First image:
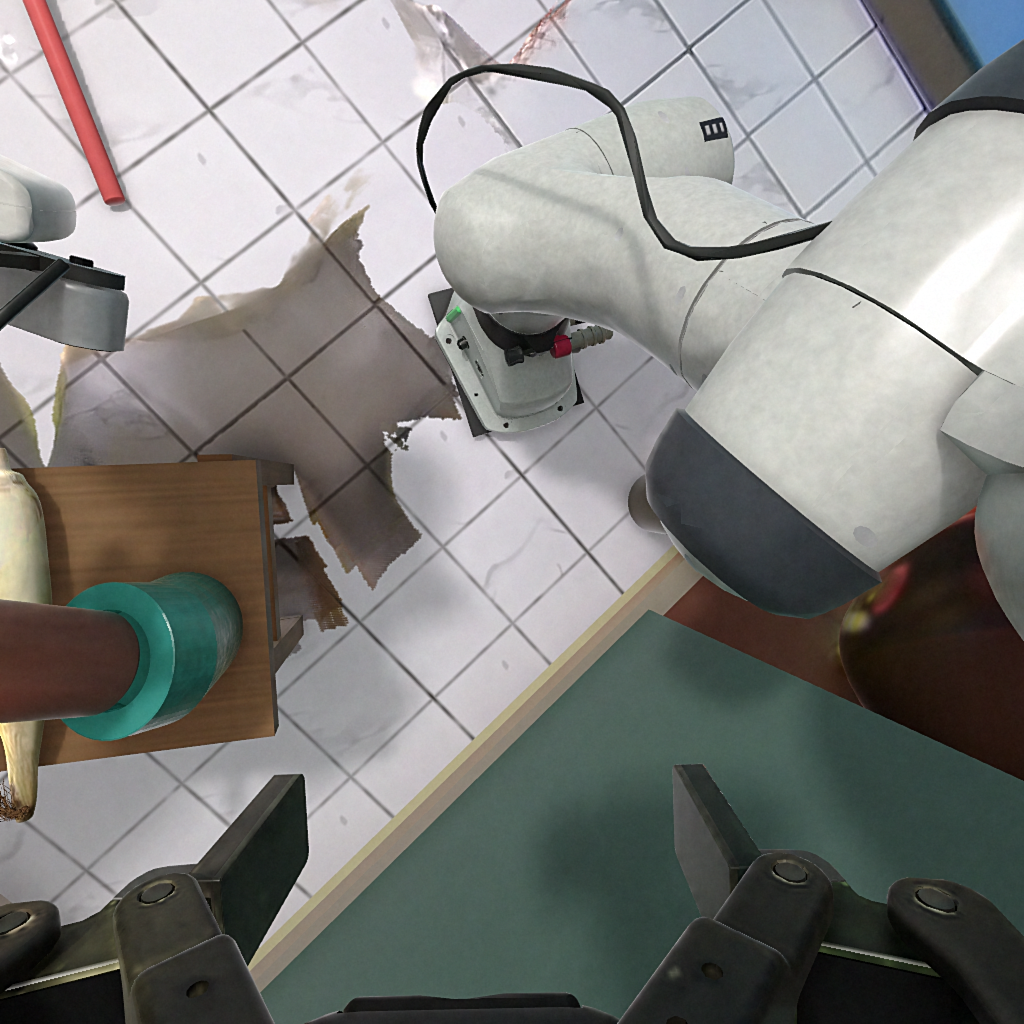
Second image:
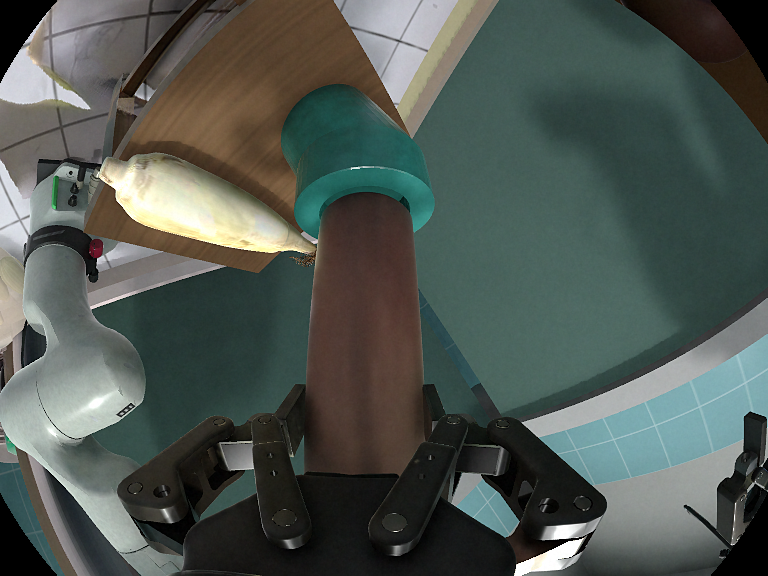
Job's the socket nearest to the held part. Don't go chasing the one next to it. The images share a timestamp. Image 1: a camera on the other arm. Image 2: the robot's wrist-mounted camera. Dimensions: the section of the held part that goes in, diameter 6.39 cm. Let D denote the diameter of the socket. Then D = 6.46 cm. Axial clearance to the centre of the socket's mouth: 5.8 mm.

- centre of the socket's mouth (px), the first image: (106, 660)
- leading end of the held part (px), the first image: (99, 662)
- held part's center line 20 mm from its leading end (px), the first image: (70, 662)
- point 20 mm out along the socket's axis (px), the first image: (78, 664)
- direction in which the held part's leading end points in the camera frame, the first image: [0.23, 0.25, 0.94]
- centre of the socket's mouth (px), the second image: (364, 214)
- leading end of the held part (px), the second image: (366, 221)
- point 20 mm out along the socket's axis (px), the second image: (366, 239)
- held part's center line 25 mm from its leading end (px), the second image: (365, 251)
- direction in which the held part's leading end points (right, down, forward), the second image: [-0.02, -0.90, 0.44]
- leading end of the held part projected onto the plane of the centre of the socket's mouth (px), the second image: (365, 214)
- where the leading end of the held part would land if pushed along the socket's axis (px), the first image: (107, 661)
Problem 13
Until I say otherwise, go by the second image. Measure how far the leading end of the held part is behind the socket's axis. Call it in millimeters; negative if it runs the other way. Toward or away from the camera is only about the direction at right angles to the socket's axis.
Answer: 0
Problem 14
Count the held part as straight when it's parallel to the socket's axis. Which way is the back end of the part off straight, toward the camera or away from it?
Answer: Toward the camera, by 7°.
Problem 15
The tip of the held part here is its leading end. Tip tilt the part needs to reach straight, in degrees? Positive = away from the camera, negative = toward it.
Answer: -7°
